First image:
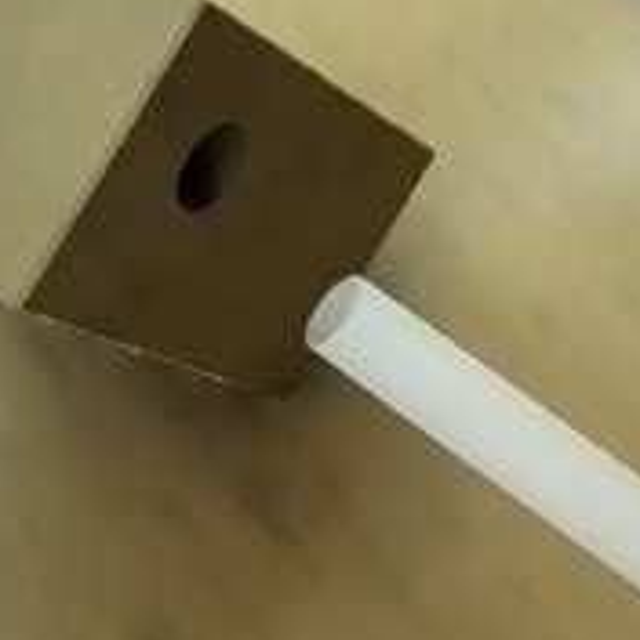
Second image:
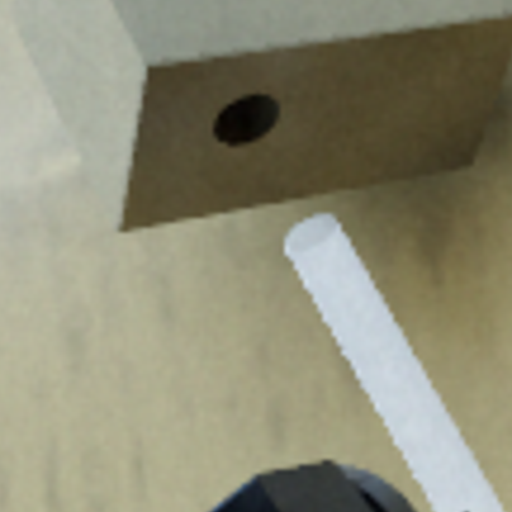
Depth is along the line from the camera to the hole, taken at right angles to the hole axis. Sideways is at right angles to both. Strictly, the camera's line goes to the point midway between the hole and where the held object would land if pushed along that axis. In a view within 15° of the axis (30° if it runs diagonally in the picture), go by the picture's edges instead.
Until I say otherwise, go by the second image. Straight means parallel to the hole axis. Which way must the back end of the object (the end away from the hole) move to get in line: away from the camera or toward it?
Toward it

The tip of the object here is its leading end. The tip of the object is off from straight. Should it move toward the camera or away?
away

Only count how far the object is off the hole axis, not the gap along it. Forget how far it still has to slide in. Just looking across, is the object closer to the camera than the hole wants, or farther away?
farther away
